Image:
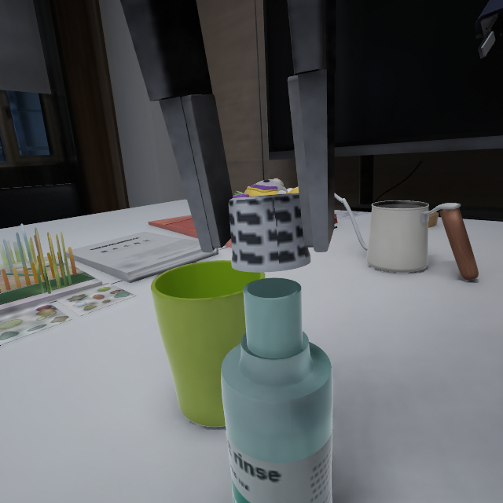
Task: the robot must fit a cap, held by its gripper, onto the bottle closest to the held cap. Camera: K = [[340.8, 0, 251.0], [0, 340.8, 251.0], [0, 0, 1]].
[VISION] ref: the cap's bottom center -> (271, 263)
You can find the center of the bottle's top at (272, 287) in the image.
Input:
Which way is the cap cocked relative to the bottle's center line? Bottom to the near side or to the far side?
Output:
Near side
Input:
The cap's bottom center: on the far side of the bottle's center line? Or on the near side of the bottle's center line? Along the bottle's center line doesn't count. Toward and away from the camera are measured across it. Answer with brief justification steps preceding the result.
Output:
Bottom at (271, 263), bottle at (272, 287)
Gap along the axis ≈ 7.9 mm
Pushed straight on, it lands at (271, 284)
Its miss has a component of 3.6 px to the far side
Scale that way ≈ 1.07 px/mm
Offset = 3.6 / 1.07 = 3.4 mm
Final answer: Far side
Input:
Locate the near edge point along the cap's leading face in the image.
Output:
(271, 272)
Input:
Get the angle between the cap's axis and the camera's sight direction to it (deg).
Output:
78
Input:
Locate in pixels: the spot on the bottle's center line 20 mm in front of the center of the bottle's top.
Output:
(269, 231)
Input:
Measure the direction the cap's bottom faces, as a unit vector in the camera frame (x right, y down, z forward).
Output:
[0.08, 0.98, 0.17]
